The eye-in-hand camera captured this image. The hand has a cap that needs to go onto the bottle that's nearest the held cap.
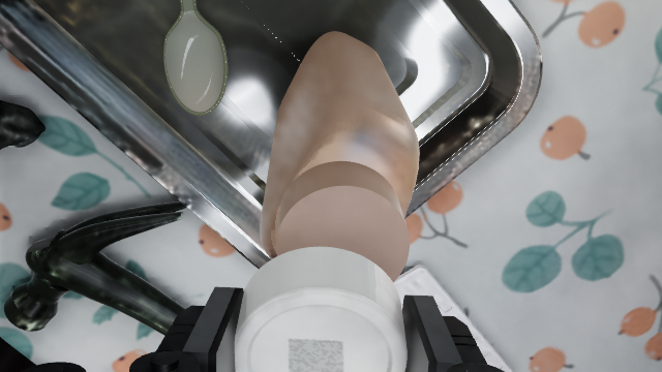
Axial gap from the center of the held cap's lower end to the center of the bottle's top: 16 mm

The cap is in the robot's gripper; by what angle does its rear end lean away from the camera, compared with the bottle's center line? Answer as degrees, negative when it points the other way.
4

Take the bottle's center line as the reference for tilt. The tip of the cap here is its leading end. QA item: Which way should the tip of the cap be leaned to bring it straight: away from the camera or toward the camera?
The tip should be leaned 4° away from the camera.
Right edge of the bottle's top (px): (410, 243)
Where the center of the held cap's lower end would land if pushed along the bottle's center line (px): (319, 279)
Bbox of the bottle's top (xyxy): [276, 186, 409, 303]
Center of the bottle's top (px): (343, 247)

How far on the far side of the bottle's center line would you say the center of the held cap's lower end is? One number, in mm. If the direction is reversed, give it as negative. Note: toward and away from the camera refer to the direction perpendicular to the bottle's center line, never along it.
10
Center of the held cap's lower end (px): (320, 313)
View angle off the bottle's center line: 29 degrees
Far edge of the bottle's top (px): (346, 304)
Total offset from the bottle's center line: 12 mm
